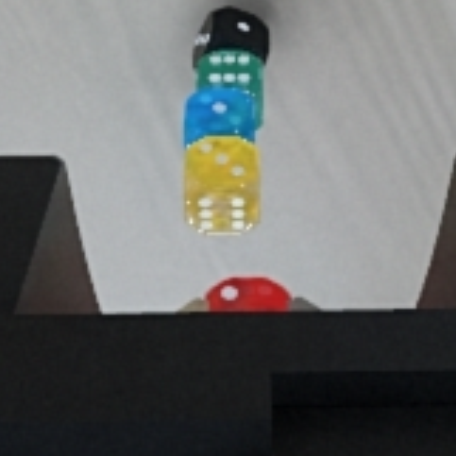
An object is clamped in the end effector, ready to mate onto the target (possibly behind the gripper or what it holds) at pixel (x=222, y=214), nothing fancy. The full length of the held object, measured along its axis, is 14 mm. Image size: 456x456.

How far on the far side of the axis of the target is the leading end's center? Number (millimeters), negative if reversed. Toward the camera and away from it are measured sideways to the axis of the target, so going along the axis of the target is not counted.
-0.2

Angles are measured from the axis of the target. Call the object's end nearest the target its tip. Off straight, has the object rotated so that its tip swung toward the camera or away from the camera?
Away from the camera
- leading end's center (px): (247, 302)
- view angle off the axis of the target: 49°

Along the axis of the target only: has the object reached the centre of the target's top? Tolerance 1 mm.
no
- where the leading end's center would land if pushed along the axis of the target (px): (246, 213)
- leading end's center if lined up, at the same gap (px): (220, 303)
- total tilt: 4°
